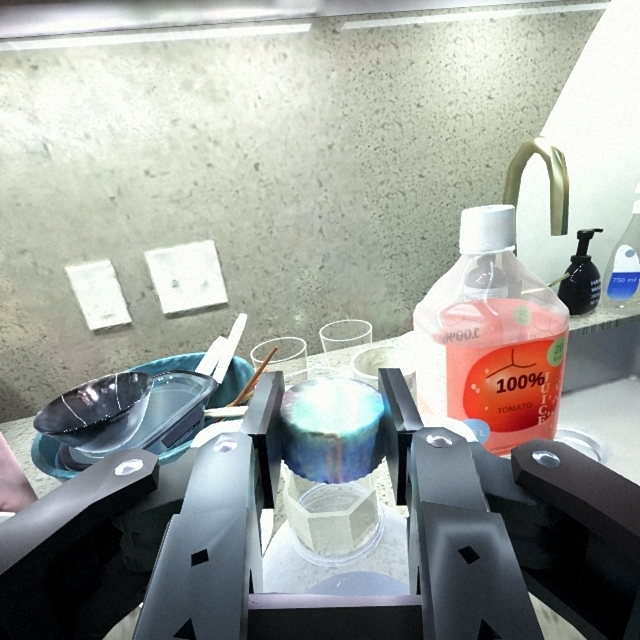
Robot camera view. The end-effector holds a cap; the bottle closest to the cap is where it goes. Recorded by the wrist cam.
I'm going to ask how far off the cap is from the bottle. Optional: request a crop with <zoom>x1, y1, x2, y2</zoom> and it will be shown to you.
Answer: <zoom>180, 340, 400, 560</zoom>
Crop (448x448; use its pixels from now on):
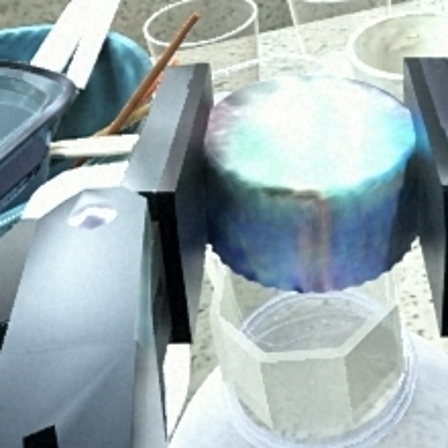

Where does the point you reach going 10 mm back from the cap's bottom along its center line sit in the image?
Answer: [309, 158]

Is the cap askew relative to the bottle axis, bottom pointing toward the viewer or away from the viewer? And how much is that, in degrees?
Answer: 1° toward

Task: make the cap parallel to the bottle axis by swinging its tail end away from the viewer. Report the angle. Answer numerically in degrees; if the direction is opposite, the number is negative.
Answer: -1

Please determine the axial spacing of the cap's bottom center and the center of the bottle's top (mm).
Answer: 3.4

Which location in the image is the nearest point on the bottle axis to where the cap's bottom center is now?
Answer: [300, 262]

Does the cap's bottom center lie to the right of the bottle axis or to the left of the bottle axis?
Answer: Right

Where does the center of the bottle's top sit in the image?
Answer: [303, 280]

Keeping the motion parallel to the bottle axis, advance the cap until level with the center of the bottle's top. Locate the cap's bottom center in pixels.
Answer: [313, 230]

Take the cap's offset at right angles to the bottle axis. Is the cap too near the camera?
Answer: No

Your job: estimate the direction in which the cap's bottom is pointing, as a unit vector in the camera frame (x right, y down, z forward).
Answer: [0.03, 0.95, 0.32]

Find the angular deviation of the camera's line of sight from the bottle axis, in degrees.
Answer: 46

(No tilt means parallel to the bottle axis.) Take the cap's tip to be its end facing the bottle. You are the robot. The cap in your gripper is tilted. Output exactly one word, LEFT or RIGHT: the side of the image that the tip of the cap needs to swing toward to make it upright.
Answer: RIGHT

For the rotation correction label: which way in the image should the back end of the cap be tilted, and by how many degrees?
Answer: Left, 6°

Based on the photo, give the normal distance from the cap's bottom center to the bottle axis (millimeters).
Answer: 10.2
